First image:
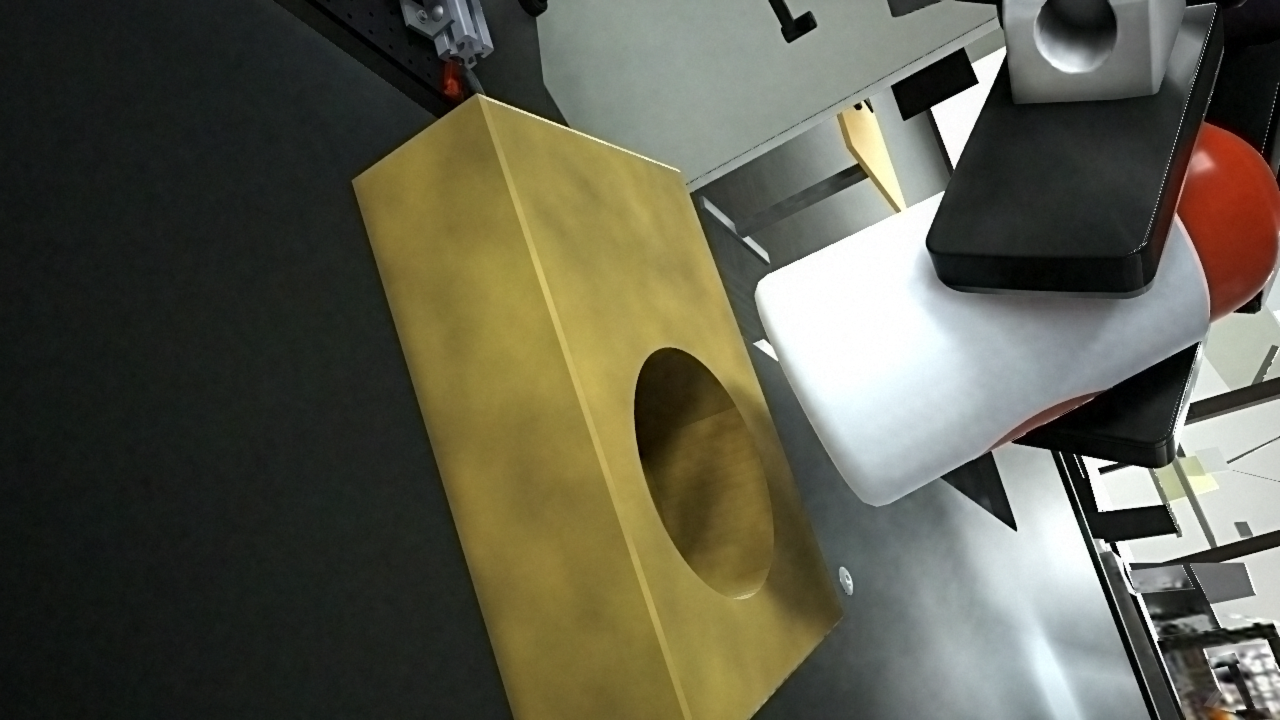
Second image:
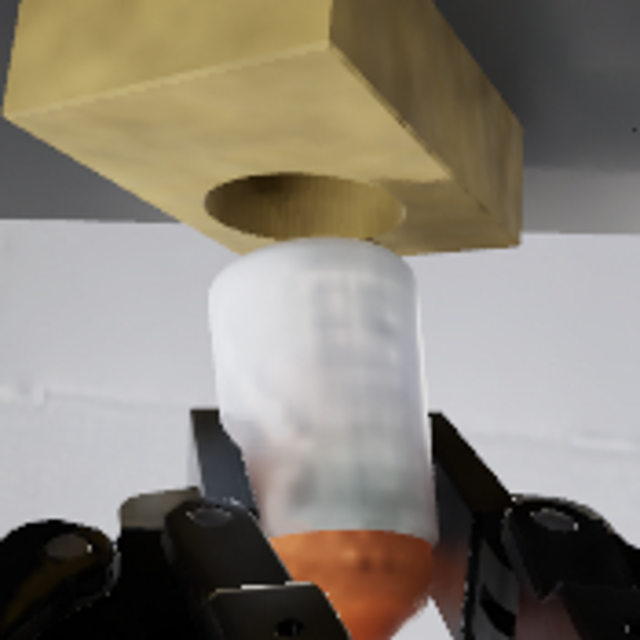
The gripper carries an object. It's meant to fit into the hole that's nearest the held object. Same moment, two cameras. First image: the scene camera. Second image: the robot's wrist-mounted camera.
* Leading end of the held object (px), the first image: [807, 396]
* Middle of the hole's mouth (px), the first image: [710, 467]
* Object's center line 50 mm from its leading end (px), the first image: [1168, 216]
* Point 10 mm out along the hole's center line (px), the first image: [772, 446]
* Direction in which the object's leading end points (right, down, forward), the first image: [-0.86, 0.46, 0.24]
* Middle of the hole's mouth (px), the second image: [302, 211]
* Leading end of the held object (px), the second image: [309, 282]
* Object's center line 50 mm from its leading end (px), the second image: [337, 579]
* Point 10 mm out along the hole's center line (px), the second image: [298, 263]
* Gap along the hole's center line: 15.4 mm
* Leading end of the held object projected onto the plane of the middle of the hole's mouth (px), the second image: [315, 199]
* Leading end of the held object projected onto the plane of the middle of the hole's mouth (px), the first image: [713, 431]
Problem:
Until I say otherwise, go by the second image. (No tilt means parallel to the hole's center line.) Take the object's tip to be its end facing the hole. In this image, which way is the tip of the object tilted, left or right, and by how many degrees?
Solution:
Left, 8.2 degrees
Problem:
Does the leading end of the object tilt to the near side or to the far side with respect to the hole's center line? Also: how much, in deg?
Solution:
Far side, 12.3°
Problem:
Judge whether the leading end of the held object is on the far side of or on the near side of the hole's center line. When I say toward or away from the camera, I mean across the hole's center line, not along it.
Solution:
Near side
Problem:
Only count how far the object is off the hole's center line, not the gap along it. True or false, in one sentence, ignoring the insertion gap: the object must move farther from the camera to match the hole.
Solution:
True, it must move farther from the camera.
